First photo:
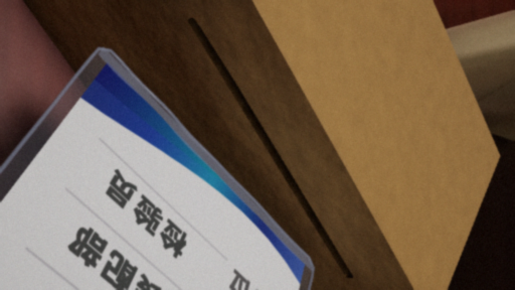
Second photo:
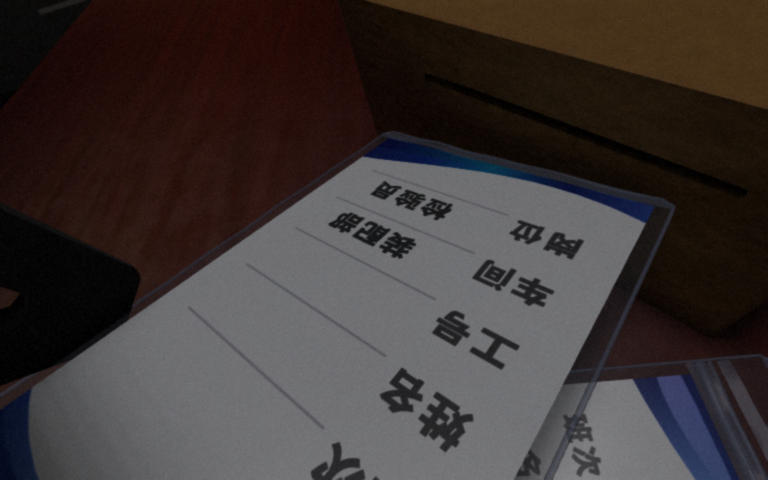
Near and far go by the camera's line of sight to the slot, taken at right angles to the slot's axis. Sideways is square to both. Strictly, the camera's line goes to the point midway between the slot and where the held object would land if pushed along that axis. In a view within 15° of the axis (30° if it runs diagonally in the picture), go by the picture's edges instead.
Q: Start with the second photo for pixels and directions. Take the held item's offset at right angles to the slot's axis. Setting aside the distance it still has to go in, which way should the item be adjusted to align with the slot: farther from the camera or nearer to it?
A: Nearer
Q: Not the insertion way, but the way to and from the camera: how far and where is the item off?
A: 10 mm too far from the camera
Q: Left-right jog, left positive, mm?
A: -2 mm
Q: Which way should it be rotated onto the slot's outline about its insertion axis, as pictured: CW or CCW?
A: CW
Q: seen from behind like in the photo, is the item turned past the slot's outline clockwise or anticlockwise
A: anticlockwise
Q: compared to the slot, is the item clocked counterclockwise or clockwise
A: counterclockwise
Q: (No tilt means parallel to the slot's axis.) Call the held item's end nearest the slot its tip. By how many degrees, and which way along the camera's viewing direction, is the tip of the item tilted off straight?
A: 16° away from the camera
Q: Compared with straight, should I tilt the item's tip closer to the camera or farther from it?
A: Closer to the camera.
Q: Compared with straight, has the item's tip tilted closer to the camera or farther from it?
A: Farther from the camera.
